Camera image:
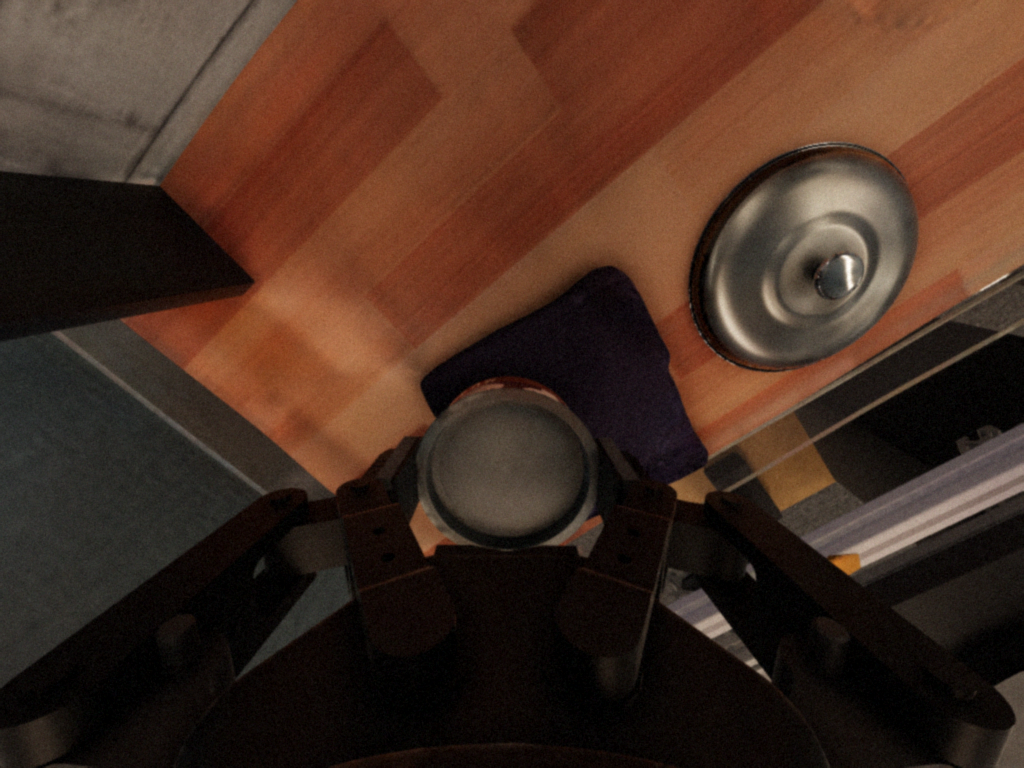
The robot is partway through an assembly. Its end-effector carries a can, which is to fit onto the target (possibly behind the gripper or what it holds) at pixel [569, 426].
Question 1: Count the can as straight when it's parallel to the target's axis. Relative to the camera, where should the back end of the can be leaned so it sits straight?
Away from the camera
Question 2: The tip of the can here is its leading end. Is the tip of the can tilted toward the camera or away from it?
away
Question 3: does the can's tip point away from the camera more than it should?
yes
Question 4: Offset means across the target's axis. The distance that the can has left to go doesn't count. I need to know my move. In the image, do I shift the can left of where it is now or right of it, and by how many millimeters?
Right of it, 28.1 mm
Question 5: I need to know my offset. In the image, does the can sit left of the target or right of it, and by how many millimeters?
Left of it, 28.1 mm
